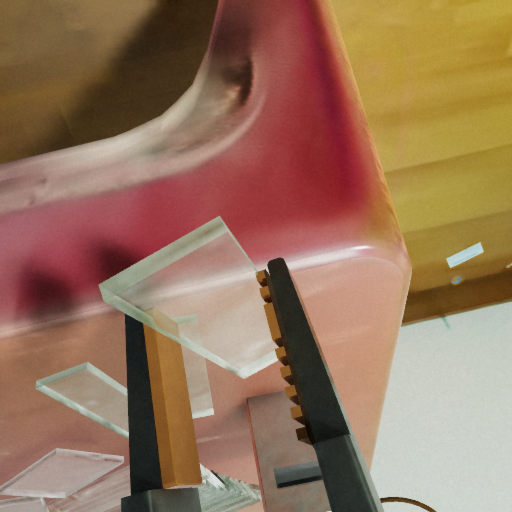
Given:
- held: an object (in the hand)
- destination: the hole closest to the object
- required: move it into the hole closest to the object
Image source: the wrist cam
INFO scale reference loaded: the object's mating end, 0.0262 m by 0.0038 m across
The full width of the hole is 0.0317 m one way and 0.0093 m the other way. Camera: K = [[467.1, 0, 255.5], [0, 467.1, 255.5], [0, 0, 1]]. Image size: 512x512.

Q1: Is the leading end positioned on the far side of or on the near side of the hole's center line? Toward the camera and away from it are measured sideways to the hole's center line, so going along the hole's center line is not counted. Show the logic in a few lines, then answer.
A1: Leading end at (273, 356), hole at (306, 472)
Gap along the axis ≈ 96.0 mm
Pushed straight in, it lands at (271, 450)
Its miss has a component of 16.4 px to the far side
Scale that way ≈ 2.05 px/mm
Offset = 16.4 / 2.05 = 8.0 mm
Final answer: Far side
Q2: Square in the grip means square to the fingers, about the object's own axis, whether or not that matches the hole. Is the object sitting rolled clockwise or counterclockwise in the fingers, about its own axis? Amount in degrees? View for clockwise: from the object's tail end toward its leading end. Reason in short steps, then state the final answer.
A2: Across its leading end, its midline runs from (241, 374) to (305, 339)
Square in the fingers, that would run from (239, 367) to (307, 346)
So it's rolled about 12° counterclockwise
Final answer: 12° counterclockwise
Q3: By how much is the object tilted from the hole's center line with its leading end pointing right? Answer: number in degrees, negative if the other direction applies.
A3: 11
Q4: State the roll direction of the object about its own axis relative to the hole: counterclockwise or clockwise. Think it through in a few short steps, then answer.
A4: Across its leading end, its midline runs from (241, 374) to (305, 339)
Matched to the hole, that would run from (239, 366) to (308, 346)
So it's rolled about 13° counterclockwise
Final answer: Counterclockwise
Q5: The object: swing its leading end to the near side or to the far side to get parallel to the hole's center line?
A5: Near side
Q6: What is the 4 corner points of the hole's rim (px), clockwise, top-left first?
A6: (273, 469), (334, 457), (339, 476), (277, 488)
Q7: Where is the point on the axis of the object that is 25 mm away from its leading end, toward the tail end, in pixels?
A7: (255, 341)
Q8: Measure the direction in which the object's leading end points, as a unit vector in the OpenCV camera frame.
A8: [0.26, 0.38, 0.89]
